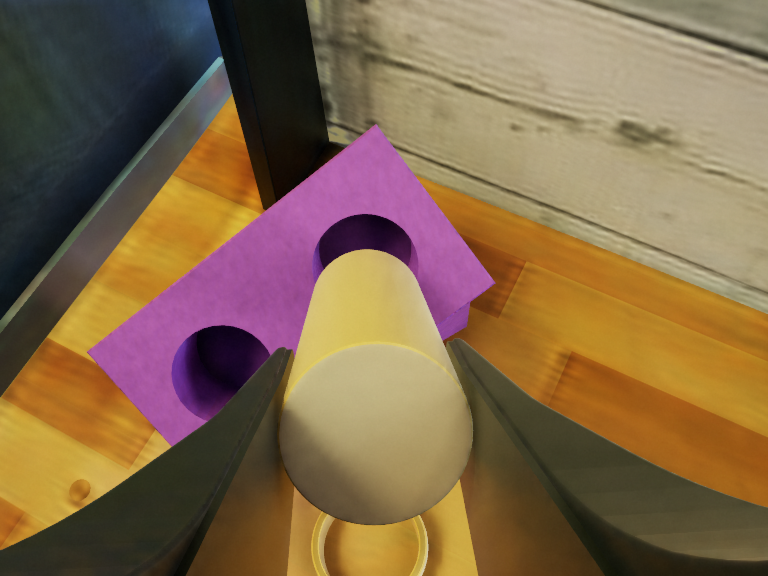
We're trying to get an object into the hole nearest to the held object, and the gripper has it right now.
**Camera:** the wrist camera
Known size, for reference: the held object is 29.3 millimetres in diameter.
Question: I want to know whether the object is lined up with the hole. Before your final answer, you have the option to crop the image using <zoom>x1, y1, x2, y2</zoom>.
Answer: <zoom>200, 170, 590, 560</zoom>
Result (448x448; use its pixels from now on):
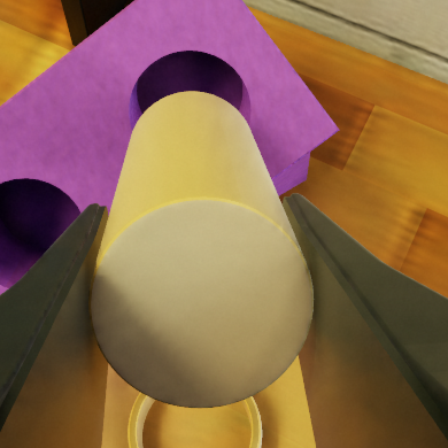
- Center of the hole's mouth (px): (190, 111)
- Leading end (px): (191, 152)
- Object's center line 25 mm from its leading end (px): (193, 179)
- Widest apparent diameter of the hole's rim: 122 px
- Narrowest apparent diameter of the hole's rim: 119 px
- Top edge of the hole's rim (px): (189, 50)
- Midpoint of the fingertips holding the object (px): (189, 216)

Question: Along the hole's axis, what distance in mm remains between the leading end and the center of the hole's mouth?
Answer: Unclear from nearly end-on: roughly 0 to 21 mm. A look from the side would settle it.
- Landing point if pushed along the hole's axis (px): (191, 139)
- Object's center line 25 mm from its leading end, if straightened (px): (192, 180)

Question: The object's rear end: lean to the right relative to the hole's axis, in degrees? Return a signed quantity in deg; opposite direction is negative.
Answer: 0.6

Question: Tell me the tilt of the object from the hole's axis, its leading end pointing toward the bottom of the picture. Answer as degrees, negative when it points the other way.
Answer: 0.3

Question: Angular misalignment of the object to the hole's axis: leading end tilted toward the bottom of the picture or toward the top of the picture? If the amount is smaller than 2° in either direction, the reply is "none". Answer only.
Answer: none

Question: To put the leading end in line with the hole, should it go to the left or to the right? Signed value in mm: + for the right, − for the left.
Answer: -0.4

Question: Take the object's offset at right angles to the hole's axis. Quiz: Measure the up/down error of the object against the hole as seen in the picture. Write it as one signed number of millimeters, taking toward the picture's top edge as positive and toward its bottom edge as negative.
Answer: -7.2 mm

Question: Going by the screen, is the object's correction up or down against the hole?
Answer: The correction is up on the screen.
